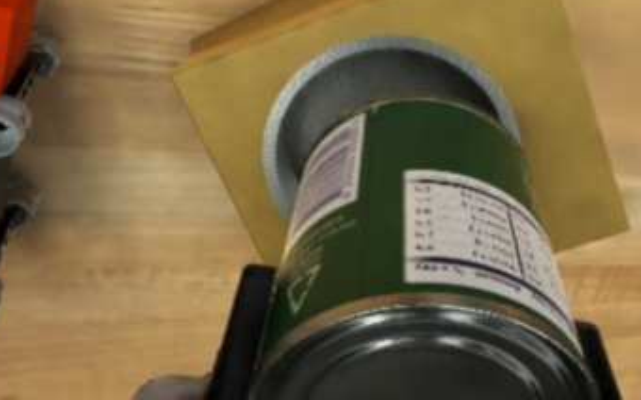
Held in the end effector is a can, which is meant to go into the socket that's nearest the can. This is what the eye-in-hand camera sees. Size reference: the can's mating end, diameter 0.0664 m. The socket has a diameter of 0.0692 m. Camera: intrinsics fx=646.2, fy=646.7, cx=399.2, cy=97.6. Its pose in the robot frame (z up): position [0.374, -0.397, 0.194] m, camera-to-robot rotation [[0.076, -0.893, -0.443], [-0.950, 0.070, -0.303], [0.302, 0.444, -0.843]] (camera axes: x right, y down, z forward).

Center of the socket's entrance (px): x=391, y=161
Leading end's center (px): x=415, y=193
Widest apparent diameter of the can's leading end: 230 px
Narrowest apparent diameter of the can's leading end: 188 px
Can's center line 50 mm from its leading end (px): x=418, y=329
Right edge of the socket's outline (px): x=508, y=164
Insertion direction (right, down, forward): [0.02, -0.31, 0.95]
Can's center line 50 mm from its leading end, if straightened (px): x=416, y=299
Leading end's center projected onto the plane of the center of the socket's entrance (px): x=414, y=181
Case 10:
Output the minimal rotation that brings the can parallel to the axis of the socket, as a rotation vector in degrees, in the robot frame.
[-1, 9, -3]
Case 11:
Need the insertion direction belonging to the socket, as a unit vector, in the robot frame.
[-0.14, -0.32, -0.94]
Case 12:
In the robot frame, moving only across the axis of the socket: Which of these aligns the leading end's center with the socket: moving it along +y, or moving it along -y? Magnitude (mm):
+y, 6.7 mm
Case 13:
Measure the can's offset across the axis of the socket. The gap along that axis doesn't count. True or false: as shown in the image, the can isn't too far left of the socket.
True
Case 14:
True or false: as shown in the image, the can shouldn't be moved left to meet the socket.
False
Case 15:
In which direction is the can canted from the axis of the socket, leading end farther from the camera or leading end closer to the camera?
Closer
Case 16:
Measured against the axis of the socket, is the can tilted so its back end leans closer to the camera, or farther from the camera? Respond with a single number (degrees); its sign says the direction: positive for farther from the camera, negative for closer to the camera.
9.5
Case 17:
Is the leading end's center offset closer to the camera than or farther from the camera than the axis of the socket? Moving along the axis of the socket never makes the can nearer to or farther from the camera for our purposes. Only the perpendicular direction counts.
Farther
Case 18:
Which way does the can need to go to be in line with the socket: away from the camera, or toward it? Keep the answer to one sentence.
It needs to go toward the camera.
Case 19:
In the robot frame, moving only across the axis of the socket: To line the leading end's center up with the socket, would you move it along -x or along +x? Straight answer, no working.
+x
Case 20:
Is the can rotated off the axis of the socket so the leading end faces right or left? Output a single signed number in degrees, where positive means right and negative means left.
-0.8
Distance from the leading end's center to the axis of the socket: 9.5 mm
